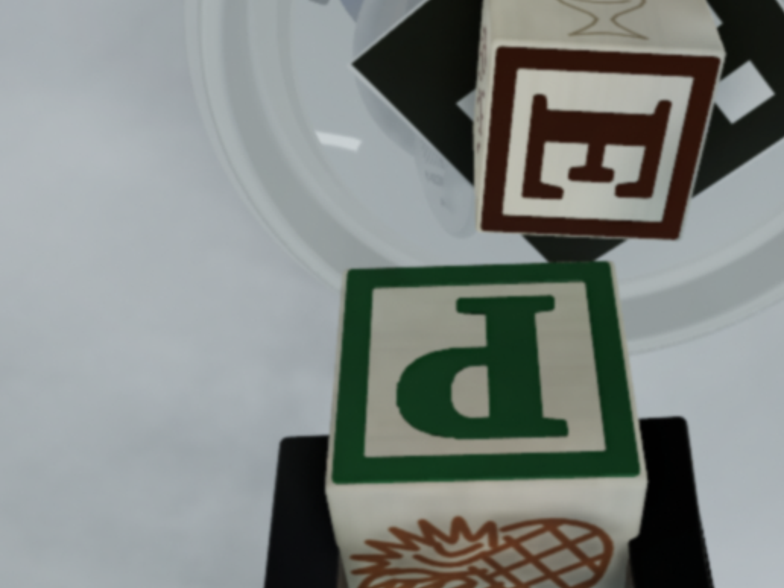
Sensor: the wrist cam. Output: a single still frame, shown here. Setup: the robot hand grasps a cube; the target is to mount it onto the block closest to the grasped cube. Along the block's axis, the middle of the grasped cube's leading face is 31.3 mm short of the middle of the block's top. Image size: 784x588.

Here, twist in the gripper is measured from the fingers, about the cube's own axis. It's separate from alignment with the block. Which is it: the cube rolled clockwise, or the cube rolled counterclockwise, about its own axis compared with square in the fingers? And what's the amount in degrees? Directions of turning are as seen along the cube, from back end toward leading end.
Clockwise, 1°
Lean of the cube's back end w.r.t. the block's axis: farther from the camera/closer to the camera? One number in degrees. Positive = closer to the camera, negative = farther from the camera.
-6
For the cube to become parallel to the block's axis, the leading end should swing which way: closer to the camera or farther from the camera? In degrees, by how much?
Farther, 6°
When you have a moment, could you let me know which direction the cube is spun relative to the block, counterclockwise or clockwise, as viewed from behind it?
Counterclockwise
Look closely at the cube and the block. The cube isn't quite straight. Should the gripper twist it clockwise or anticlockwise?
clockwise
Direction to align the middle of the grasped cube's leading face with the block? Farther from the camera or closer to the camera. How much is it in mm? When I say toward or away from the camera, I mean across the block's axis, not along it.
Closer, 6 mm
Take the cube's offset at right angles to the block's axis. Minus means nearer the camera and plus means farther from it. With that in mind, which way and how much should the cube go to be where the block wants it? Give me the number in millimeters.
-6 mm
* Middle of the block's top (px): x=593, y=150
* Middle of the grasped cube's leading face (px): x=479, y=351
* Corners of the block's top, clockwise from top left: x=490, y=41, x=729, y=52, x=682, y=245, x=474, y=236
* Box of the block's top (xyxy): [474, 41, 729, 245]
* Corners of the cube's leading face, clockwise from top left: x=341, y=264, x=615, y=255, x=597, y=426, x=366, y=432
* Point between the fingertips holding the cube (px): x=482, y=472
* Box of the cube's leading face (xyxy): [341, 255, 615, 432]
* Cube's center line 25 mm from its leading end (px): x=485, y=531
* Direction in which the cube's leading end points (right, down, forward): [0.00, -0.75, 0.66]
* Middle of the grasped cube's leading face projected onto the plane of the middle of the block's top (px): x=475, y=199
